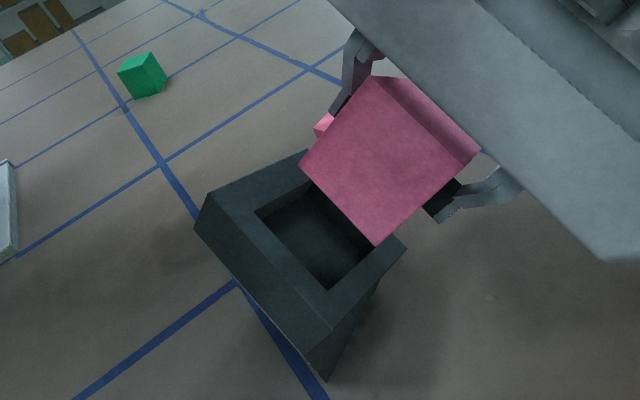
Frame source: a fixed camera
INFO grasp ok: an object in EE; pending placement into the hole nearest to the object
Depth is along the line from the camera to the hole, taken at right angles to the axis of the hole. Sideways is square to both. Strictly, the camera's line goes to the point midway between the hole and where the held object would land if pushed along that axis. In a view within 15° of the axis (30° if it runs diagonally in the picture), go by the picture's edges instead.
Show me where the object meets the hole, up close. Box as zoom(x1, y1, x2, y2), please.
zoom(200, 50, 520, 370)
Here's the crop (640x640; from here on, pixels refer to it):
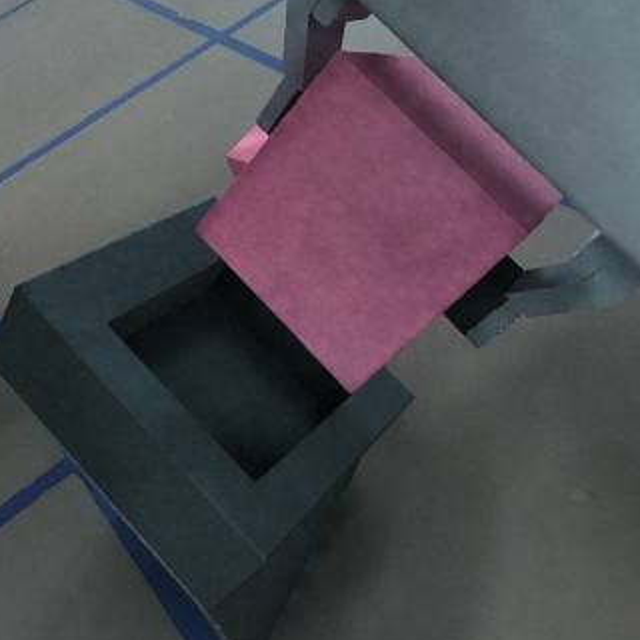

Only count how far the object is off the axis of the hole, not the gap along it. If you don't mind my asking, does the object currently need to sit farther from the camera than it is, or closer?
closer

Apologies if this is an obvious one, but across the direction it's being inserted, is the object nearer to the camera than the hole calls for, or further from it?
further

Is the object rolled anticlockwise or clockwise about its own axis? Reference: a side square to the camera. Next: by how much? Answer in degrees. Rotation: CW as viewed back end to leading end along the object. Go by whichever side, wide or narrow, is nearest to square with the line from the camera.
clockwise, 7°

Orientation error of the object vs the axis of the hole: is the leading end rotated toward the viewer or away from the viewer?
toward

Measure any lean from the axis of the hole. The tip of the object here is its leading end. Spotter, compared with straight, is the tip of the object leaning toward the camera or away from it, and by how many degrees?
Toward the camera, 12°

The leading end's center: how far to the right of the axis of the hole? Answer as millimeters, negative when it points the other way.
+3.5

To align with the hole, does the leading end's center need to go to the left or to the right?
left

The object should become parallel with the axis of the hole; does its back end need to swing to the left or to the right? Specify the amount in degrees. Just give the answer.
left, 3°
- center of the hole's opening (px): (243, 355)
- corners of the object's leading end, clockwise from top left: (192, 230), (287, 200), (417, 332), (352, 399)
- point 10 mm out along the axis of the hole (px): (258, 336)
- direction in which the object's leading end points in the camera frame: [-0.57, 0.65, 0.50]
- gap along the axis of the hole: 34.5 mm
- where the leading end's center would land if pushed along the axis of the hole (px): (258, 354)
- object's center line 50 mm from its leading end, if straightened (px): (420, 158)
